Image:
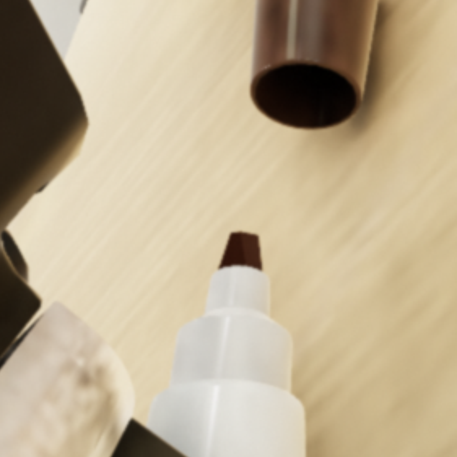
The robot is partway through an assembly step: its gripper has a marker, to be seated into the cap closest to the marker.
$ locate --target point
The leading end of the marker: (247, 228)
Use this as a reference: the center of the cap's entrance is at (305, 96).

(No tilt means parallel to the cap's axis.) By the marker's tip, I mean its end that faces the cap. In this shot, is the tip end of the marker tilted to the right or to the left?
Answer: It's tilted to the left.
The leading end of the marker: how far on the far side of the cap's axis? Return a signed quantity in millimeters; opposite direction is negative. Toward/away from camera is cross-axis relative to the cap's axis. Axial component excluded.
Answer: -2.5
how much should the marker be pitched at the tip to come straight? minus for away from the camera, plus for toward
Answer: -2°
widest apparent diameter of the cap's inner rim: 102 px
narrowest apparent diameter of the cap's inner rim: 63 px
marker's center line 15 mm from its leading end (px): (235, 354)
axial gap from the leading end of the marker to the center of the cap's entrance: 22.5 mm
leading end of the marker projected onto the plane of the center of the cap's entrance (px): (269, 80)
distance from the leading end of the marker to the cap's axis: 5.7 mm
